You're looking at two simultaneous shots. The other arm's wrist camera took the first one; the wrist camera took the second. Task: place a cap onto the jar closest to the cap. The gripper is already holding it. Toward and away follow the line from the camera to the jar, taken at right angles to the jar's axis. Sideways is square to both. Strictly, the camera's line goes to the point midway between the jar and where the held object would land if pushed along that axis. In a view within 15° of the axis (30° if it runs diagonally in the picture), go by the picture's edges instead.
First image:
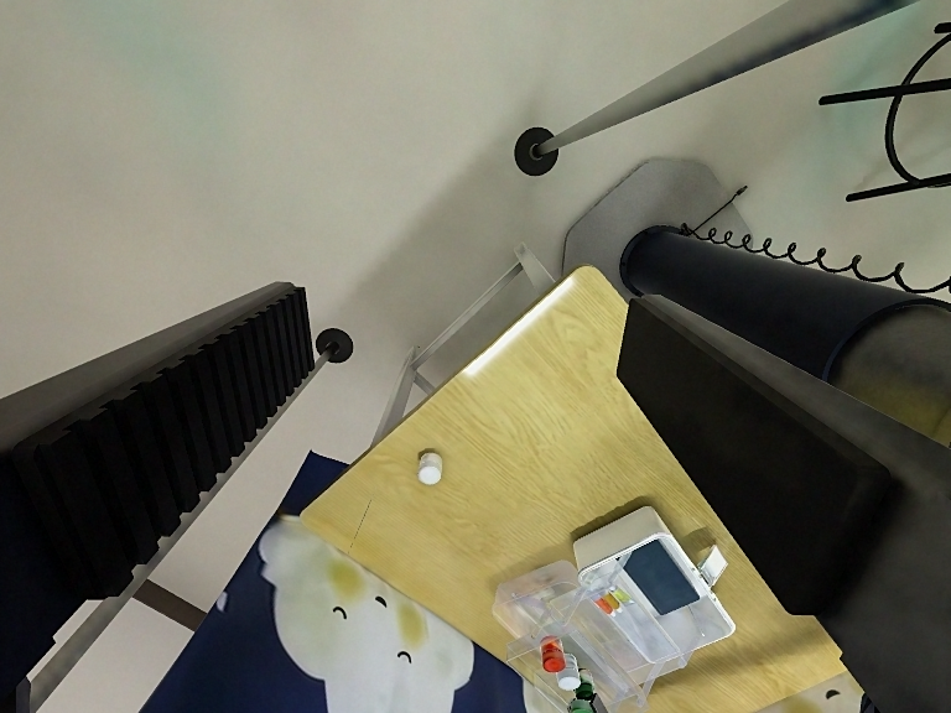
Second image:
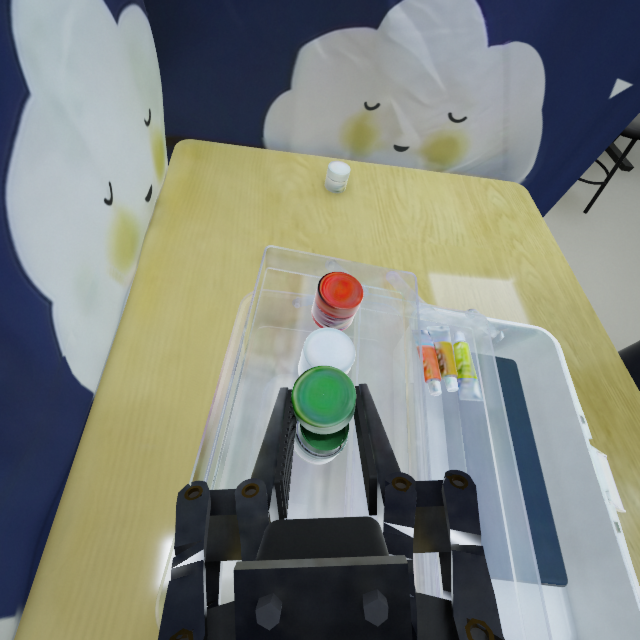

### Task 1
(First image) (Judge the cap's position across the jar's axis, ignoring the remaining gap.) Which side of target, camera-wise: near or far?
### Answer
Near.
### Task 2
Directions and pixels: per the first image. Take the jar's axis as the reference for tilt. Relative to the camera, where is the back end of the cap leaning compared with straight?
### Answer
Away from the camera
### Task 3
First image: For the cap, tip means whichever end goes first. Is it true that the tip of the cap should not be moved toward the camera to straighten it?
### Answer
Yes
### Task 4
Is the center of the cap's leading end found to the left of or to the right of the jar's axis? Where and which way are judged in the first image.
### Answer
Left
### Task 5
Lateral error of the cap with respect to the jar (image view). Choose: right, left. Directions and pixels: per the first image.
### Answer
Left
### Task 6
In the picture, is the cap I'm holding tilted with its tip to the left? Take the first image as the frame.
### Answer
No
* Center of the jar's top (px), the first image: (585, 696)
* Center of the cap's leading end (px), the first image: (582, 704)
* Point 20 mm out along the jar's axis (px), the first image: (588, 711)
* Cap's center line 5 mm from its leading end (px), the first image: (583, 709)
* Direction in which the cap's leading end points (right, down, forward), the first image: [0.17, -0.49, 0.85]
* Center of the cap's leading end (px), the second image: (324, 402)
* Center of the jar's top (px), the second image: (324, 424)
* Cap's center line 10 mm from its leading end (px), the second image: (323, 395)
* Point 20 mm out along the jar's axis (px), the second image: (331, 413)
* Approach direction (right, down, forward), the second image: [-0.17, 0.53, 0.83]
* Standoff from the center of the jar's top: 13.7 mm
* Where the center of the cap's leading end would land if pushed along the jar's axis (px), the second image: (320, 410)
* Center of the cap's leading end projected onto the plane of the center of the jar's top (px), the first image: (580, 694)
